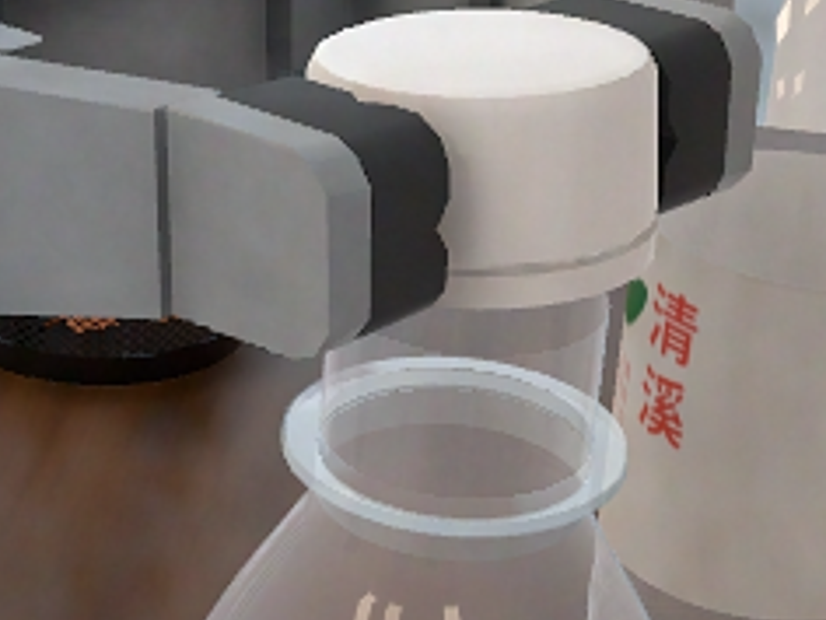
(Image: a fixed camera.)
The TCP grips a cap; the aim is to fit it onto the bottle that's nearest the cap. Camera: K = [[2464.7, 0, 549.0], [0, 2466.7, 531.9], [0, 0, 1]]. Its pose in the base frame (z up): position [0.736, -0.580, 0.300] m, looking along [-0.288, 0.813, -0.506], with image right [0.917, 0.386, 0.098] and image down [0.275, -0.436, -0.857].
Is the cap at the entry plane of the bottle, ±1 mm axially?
No

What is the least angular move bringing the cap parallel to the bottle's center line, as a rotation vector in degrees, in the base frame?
[2, 7, 0]
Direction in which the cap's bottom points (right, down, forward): [-0.01, 0.90, 0.43]
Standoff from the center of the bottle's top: 20 mm

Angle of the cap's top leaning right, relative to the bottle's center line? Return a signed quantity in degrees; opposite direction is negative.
-5

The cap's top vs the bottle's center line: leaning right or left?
Left

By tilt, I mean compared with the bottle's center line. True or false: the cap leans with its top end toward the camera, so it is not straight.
False

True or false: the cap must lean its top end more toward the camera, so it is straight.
True
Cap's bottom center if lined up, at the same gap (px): (474, 231)

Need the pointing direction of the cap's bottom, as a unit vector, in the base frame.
[0.12, -0.04, -0.99]
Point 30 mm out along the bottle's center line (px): (482, 133)
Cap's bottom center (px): (483, 249)
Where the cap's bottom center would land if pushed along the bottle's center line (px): (464, 448)
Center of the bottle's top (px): (456, 429)

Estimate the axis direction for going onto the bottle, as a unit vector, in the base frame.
[0.00, 0.00, -1.00]

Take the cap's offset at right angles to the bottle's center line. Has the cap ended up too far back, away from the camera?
No

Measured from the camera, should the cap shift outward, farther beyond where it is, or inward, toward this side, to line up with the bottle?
Outward

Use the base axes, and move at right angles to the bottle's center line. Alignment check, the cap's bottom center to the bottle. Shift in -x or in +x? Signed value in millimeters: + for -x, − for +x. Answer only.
+2
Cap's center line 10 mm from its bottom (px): (482, 141)
